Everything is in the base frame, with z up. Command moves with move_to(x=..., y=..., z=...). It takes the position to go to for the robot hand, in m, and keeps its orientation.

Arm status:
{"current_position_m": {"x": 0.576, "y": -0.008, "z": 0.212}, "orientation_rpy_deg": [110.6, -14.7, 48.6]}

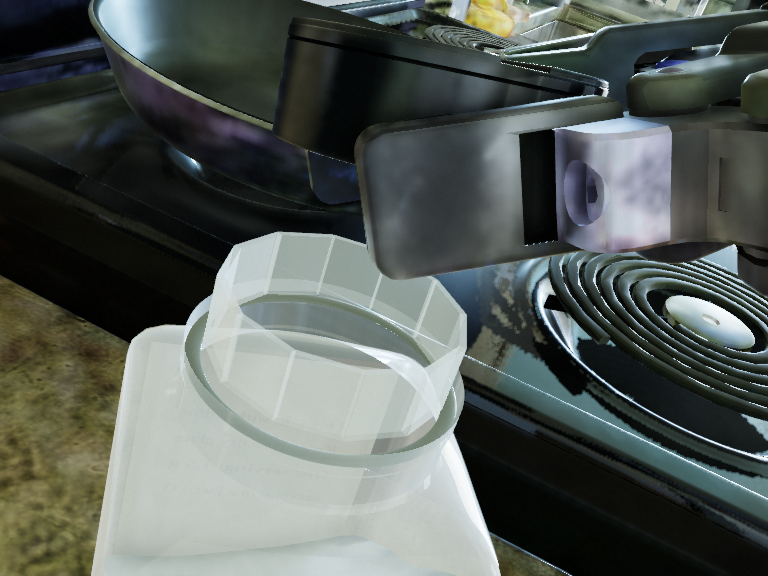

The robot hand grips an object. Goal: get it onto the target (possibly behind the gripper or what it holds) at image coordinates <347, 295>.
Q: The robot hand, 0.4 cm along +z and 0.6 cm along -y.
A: move_to(x=0.576, y=-0.014, z=0.216)

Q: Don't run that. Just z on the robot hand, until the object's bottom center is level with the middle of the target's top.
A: move_to(x=0.576, y=-0.008, z=0.183)
